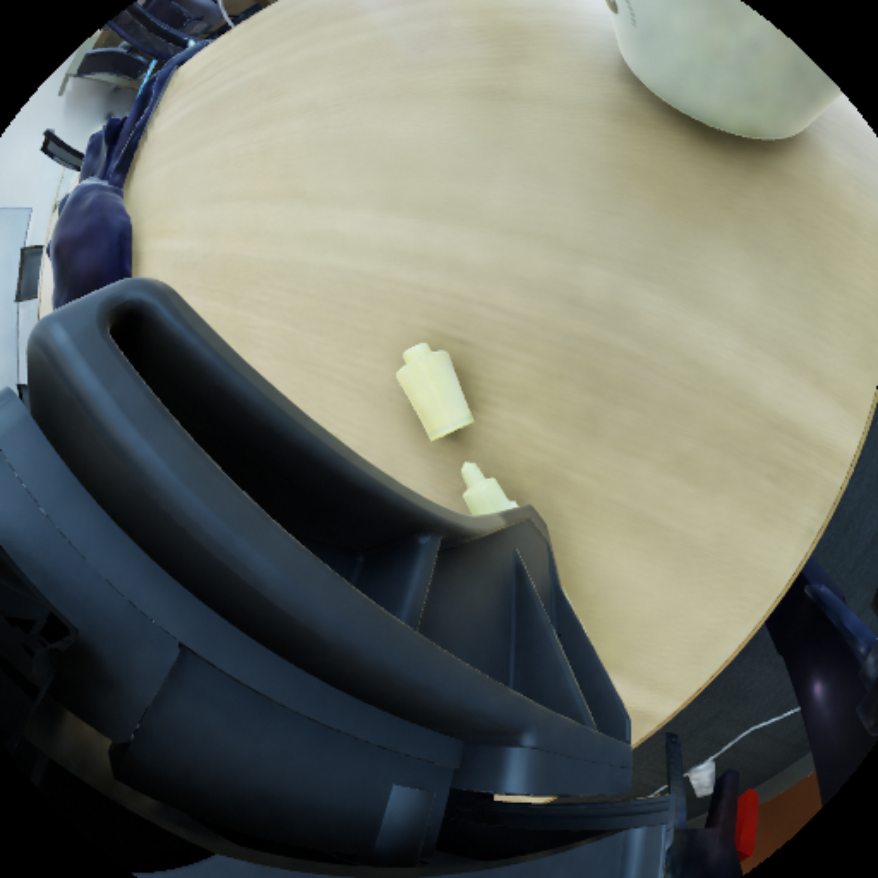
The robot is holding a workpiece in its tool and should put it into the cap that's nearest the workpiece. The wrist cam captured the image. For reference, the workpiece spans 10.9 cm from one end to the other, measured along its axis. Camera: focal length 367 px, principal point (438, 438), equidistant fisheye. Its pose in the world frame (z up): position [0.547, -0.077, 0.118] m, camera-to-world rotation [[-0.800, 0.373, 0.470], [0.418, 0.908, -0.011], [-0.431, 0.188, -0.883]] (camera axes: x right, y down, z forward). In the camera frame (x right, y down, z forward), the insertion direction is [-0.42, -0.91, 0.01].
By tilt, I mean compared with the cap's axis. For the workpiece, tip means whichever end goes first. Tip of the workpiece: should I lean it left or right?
Right.
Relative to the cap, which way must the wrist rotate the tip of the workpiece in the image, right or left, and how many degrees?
Right, 5 degrees
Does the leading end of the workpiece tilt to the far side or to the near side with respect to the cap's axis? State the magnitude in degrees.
far side, 1°
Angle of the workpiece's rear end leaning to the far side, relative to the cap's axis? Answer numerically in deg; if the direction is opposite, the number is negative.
-1
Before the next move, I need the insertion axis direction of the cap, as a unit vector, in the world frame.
[0.00, -1.00, 0.00]
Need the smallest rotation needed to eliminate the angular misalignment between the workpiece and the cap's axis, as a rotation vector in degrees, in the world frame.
[1, 0, -5]
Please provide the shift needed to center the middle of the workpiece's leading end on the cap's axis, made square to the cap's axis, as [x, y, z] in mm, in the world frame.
[1.5, 0.0, -4.7]
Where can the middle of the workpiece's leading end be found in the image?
(464, 462)
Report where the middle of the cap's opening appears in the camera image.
(452, 431)
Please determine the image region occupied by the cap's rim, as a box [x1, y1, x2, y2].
[435, 423, 470, 439]
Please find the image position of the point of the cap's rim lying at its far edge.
(452, 431)
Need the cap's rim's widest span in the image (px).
39 px
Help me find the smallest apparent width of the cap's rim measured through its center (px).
1 px
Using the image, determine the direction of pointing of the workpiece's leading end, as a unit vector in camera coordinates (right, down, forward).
[-0.49, -0.87, 0.03]
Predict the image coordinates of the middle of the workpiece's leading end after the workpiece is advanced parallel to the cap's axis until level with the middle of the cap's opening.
(451, 432)
